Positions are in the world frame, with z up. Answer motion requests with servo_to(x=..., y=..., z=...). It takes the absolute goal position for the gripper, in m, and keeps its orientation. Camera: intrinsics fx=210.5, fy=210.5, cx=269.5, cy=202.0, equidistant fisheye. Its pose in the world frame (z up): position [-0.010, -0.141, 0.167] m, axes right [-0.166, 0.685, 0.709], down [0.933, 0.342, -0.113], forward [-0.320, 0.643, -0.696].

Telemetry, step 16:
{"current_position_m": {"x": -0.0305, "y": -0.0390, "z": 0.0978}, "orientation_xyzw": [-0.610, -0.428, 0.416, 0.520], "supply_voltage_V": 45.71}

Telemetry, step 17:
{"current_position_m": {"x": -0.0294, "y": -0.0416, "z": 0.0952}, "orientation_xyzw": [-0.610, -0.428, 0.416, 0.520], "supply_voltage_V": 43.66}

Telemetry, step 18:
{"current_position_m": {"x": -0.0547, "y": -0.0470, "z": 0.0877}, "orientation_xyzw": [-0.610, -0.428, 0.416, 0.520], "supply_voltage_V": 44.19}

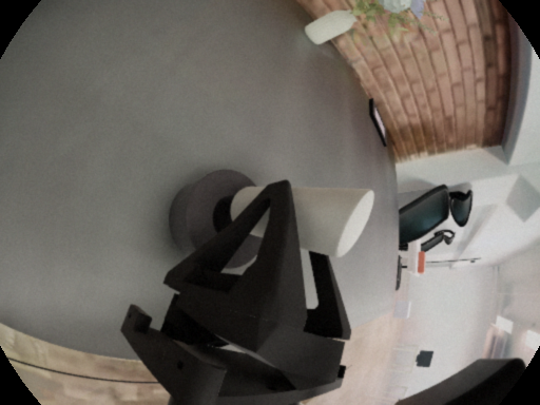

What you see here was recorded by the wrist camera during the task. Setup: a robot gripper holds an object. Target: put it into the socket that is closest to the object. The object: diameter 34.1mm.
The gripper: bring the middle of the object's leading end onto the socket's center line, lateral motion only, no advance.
servo_to(x=-0.0466, y=-0.0529, z=0.0877)
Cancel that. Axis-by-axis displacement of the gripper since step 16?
{"x": -0.0242, "y": -0.0080, "z": -0.0101}
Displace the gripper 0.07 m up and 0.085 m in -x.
servo_to(x=-0.1397, y=-0.0470, z=0.1577)
